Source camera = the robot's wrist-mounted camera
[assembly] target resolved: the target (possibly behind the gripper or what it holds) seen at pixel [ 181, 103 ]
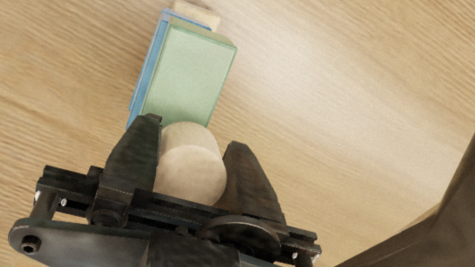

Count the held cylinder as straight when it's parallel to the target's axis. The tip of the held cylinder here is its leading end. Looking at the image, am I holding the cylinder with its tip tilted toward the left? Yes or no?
Yes
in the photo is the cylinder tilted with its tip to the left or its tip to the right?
left
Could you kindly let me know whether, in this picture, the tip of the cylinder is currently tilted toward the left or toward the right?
The tip is tilted toward the left.
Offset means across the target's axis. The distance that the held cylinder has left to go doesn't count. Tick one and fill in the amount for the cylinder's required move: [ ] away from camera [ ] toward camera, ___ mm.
Toward camera, 22.9 mm
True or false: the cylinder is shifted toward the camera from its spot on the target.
False
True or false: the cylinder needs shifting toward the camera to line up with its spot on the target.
True
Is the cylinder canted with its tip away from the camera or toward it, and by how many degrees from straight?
Tip away from the camera, 3.3°
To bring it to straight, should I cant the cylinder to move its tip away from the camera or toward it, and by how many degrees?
Tip toward the camera, 3.3°
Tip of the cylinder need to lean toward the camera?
Yes
